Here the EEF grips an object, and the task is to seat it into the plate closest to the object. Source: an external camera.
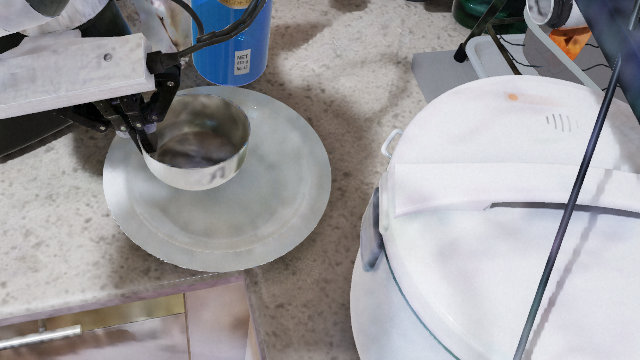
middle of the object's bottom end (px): (197, 159)
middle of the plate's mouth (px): (220, 169)
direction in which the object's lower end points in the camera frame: [-0.07, 0.68, 0.73]
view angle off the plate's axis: 35.0 degrees
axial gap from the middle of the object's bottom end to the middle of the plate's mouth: 0.92 cm
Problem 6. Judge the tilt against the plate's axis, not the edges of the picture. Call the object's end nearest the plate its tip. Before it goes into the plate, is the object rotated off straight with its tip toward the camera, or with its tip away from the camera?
It's rotated with its tip toward the camera.
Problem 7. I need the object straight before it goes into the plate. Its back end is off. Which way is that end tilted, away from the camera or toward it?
Away from the camera.
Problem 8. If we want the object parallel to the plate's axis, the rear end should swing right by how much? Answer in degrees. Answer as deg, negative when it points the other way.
+2.7
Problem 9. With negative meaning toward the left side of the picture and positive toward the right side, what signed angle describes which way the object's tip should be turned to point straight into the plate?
-2.7°
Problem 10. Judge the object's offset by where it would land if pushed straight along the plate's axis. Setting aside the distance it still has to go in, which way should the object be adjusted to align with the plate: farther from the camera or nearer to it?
Nearer
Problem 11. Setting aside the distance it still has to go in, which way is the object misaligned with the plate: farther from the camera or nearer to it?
Farther
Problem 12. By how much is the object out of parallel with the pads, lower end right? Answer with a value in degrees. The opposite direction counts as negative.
-14.8
